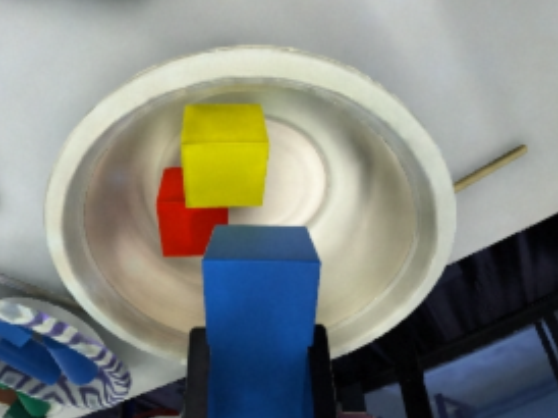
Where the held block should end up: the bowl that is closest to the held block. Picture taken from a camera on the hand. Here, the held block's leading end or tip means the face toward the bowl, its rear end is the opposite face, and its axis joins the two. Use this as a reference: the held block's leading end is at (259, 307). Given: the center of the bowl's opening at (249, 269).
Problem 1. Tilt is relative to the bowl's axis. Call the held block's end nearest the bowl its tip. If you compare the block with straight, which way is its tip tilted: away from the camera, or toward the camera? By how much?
Away from the camera, 22 degrees
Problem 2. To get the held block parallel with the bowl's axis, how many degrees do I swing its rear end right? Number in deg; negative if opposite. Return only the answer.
1
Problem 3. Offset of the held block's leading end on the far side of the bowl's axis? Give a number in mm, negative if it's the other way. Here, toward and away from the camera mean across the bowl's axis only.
5
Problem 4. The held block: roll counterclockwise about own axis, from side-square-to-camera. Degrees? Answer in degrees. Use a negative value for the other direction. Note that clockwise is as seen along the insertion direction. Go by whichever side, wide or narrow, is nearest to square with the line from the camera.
-1
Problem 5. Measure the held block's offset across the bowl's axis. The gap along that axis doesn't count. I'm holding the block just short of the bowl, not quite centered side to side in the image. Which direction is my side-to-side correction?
Leftward.
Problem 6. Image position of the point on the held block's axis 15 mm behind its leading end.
(259, 330)
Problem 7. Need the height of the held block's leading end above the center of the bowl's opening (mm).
14
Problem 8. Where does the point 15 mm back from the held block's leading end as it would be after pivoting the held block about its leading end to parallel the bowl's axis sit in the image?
(260, 342)
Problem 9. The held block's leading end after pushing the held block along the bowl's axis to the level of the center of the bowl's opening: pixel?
(258, 278)
